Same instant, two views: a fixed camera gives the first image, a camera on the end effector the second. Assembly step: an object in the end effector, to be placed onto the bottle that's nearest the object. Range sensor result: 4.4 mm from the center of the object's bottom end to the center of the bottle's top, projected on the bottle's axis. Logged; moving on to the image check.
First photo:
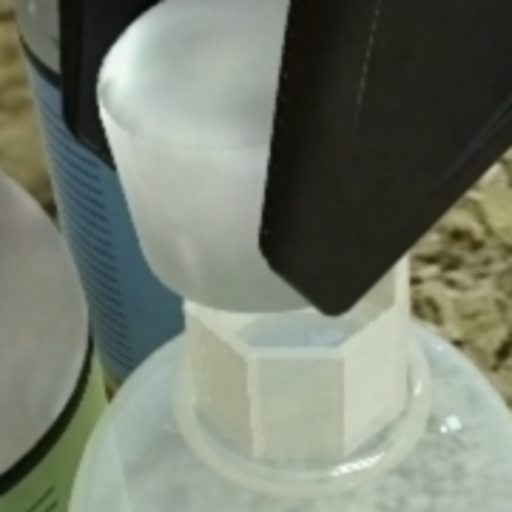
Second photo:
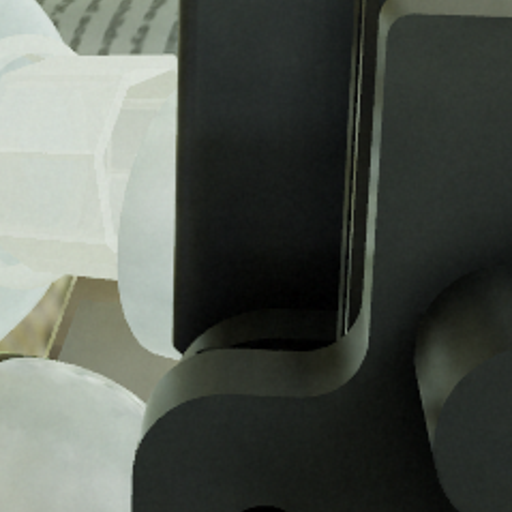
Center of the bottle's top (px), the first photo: [297, 274]
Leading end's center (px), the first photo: [285, 211]
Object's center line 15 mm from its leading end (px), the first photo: [256, 86]
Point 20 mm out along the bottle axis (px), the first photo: [292, 117]
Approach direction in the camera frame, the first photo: [0.02, 0.66, 0.75]
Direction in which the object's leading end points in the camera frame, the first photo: [0.16, 0.71, 0.69]
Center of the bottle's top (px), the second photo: [163, 167]
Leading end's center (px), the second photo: [193, 212]
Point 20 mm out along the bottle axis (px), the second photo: [336, 175]
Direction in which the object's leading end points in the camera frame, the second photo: [-0.87, -0.14, 0.47]
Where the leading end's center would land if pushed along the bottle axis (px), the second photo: [156, 209]
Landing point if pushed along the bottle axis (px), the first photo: [286, 243]

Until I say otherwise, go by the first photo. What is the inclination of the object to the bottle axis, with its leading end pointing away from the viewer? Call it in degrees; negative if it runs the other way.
-4

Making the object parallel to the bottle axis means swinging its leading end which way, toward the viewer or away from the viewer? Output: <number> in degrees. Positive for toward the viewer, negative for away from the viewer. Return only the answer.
-4

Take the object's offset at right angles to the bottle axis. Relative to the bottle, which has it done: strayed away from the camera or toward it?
away

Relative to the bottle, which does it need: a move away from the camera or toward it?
toward

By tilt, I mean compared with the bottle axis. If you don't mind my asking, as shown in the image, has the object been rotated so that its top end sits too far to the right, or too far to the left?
Its top end sits 8° too far to the left.

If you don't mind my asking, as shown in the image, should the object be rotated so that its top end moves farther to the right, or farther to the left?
Its top end should move 8° farther to the right.
